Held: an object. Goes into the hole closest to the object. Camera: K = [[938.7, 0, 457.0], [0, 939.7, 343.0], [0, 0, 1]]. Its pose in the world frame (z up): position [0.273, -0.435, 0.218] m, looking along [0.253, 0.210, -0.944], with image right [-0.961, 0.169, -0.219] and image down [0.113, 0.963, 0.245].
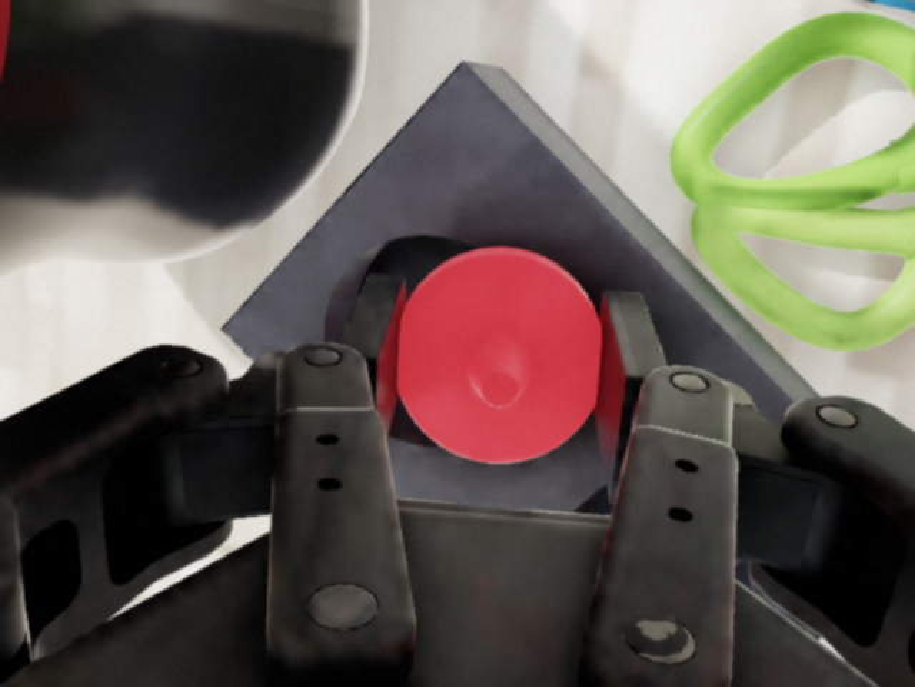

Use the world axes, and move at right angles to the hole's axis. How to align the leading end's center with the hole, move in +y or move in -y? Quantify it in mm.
-y, 2.0 mm
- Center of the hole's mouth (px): (426, 343)
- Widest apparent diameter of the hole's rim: 218 px
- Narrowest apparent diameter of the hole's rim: 203 px
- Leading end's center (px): (498, 349)
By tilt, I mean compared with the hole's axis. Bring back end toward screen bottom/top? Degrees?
Toward screen bottom, 4°
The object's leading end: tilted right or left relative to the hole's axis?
Left
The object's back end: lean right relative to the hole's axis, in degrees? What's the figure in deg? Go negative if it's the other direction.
10
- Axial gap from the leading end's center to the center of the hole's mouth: 3.9 mm
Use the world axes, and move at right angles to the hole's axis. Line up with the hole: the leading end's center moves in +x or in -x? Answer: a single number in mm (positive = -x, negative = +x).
-15.1
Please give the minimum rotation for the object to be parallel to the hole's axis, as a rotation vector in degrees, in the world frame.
[-2, 11, 0]
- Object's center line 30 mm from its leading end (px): (499, 385)
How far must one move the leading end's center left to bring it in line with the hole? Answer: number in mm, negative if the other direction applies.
15.2
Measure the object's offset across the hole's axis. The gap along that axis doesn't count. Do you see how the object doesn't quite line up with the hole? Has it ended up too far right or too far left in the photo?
It's ended up too far right.
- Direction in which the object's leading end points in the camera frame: [0.04, -0.18, 0.98]
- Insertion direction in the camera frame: [0.22, -0.24, 0.94]
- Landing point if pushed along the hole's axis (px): (502, 344)
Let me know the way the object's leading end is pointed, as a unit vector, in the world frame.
[0.19, 0.04, -0.98]
